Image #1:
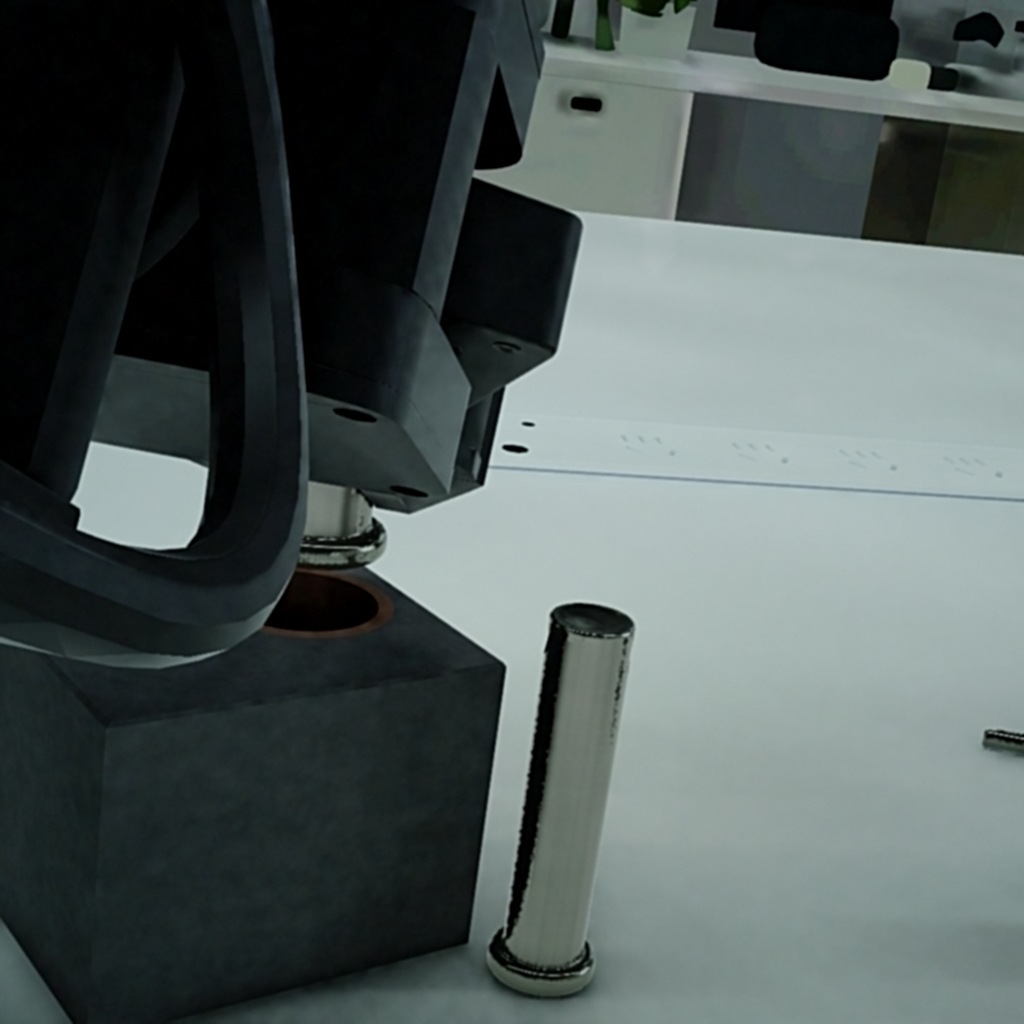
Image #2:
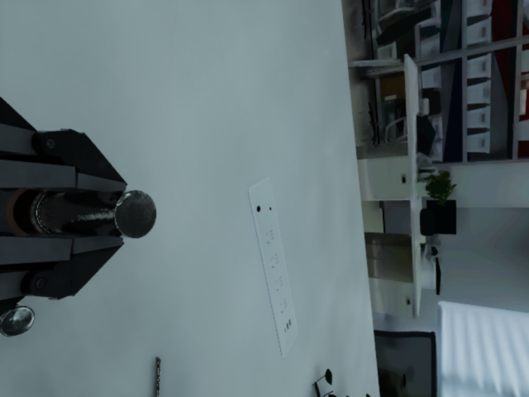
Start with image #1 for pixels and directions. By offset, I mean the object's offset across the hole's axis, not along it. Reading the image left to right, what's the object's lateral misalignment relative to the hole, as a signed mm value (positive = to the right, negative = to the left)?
+0.9 mm

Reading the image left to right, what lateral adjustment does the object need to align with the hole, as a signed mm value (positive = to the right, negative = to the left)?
-0.9 mm

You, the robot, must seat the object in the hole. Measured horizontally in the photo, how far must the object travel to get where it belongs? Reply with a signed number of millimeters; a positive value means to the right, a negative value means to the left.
-0.9 mm

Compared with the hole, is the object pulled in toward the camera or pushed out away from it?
Pushed out

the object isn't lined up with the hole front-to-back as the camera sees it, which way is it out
back, away from the camera
